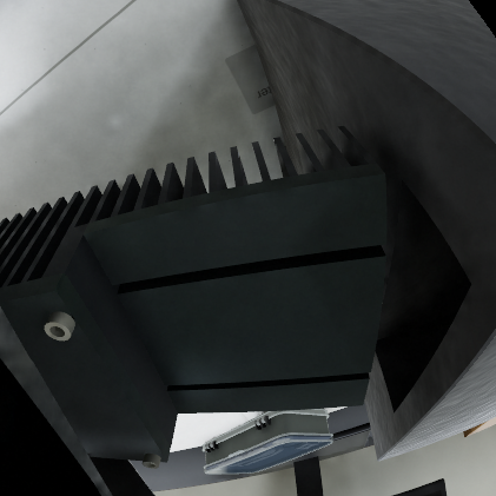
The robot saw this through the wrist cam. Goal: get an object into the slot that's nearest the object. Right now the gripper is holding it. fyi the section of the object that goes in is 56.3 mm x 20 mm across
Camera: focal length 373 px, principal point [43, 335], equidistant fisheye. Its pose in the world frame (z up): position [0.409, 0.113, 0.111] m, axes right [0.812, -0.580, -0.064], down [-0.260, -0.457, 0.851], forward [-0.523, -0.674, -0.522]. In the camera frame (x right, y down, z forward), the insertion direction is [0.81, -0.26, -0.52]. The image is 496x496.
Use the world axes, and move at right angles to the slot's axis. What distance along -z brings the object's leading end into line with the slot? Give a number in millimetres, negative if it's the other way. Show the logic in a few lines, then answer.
Move toward the bottom of the picture ≈ 9.9 mm, along [0.00, -0.46, 0.89]
Move to the far side ≈ 3.3 mm, along [0.00, -0.89, -0.46]
z: 9.9 × 0.89 + 3.3 × -0.46 = 7.3 mm
=> -7.3
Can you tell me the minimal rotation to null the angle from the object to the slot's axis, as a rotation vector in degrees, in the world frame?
[0, 11, 0]
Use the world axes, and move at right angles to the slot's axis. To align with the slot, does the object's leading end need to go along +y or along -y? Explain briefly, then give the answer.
Move toward the bottom of the picture ≈ 9.9 mm, along [0.00, -0.46, 0.89]
Move to the far side ≈ 3.3 mm, along [0.00, -0.89, -0.46]
y: 9.9 × -0.46 + 3.3 × -0.89 = -7.5 mm
=> -y
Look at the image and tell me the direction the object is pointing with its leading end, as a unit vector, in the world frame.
[0.98, -0.01, 0.19]
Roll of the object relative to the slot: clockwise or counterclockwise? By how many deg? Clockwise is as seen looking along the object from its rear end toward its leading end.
14° counterclockwise
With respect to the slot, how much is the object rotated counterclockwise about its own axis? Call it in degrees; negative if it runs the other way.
14
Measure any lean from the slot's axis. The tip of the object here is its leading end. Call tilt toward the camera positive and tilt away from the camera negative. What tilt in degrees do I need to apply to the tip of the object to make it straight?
-5°
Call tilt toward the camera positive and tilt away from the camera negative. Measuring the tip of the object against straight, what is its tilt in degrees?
+5°
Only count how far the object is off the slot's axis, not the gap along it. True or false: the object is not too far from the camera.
True
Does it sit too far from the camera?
No.
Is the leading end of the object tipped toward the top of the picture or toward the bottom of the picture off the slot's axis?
Down
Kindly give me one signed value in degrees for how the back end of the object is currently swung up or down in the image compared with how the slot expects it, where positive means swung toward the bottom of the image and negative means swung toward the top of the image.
-10°
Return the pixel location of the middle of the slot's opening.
[406, 323]
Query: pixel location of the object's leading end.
[367, 283]
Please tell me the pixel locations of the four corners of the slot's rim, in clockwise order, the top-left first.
[401, 179], [471, 284], [393, 413], [371, 341]
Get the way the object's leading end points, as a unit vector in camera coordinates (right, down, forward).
[0.79, -0.09, -0.61]
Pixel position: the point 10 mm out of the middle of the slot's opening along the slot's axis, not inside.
[367, 336]
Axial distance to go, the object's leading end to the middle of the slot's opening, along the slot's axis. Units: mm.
7.7 mm
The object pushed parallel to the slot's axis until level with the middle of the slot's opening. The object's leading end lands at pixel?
[398, 273]
